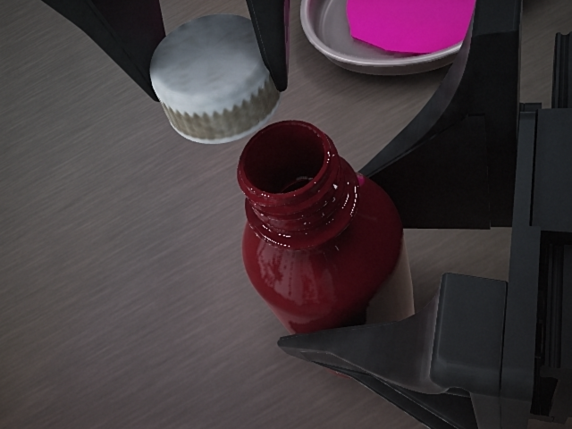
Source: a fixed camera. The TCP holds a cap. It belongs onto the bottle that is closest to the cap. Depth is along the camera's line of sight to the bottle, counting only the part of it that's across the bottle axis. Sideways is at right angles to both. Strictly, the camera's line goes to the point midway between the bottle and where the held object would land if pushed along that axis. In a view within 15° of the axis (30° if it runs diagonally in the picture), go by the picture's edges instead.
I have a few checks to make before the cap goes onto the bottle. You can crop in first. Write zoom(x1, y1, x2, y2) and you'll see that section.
zoom(70, 0, 350, 280)
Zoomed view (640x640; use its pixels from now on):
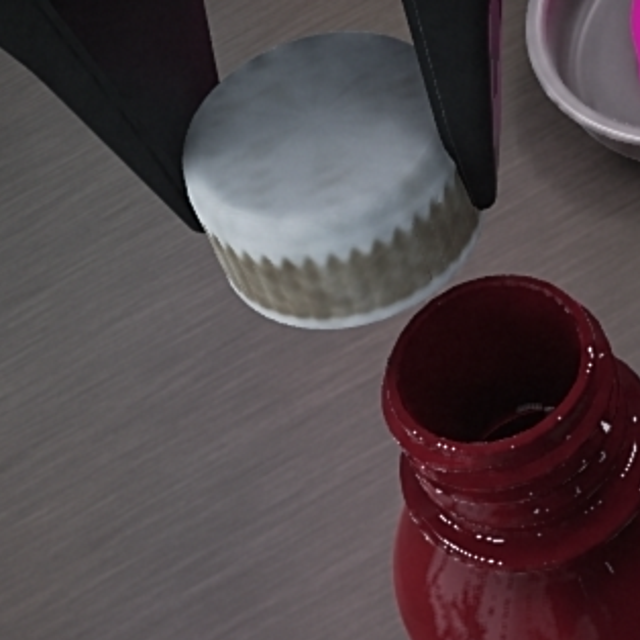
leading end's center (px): (353, 224)
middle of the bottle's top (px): (488, 359)
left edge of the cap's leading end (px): (227, 276)
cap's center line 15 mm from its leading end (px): (314, 121)
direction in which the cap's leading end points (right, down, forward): [0.17, 0.53, 0.83]
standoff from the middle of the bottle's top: 11 mm
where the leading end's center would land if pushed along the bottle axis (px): (385, 286)

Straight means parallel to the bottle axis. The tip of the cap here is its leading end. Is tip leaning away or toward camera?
toward

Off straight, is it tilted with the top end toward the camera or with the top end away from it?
Top away

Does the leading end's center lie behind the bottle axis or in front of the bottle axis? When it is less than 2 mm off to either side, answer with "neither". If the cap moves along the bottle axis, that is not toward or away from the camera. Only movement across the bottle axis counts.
behind

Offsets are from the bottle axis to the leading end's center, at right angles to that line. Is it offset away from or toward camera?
Away
